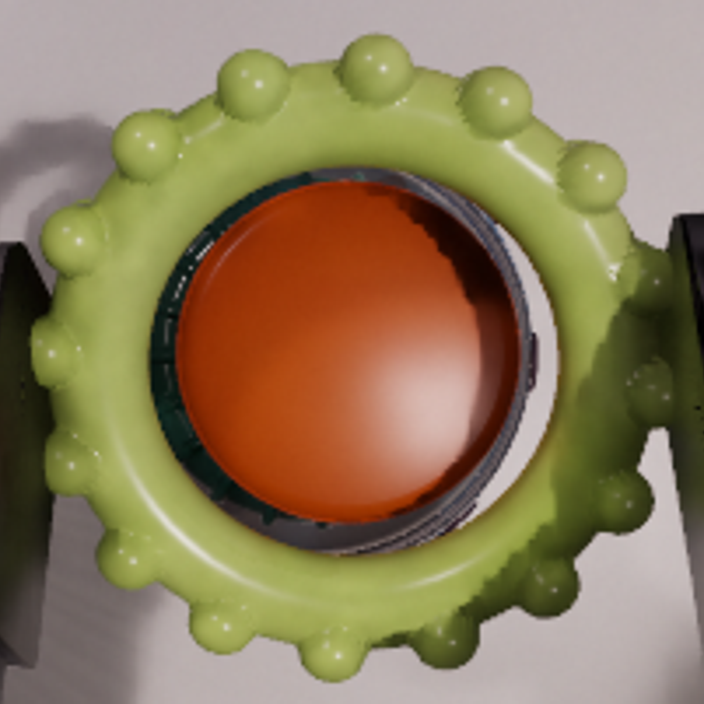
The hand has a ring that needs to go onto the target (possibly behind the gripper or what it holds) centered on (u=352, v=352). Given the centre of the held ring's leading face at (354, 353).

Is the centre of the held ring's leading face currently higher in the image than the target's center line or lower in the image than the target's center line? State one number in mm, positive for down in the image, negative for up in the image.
0.1

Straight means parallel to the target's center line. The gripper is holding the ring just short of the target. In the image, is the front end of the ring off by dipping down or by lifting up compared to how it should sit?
up

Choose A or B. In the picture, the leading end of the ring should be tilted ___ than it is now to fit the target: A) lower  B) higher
A

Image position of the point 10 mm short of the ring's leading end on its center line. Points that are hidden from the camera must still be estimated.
(353, 378)

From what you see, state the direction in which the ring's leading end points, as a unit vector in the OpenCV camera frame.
[0.03, -0.04, 1.00]

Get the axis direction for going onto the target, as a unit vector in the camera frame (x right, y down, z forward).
[-0.06, 0.21, 0.98]

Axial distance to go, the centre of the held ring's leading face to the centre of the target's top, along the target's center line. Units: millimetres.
Hard to tell from nearly end-on: about 3 to 18 mm. A side view would settle it.

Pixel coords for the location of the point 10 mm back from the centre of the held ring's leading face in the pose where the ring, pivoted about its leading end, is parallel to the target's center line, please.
(362, 353)

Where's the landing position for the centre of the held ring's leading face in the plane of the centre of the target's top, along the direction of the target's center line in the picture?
(348, 353)

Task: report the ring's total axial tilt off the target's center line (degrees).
15.6
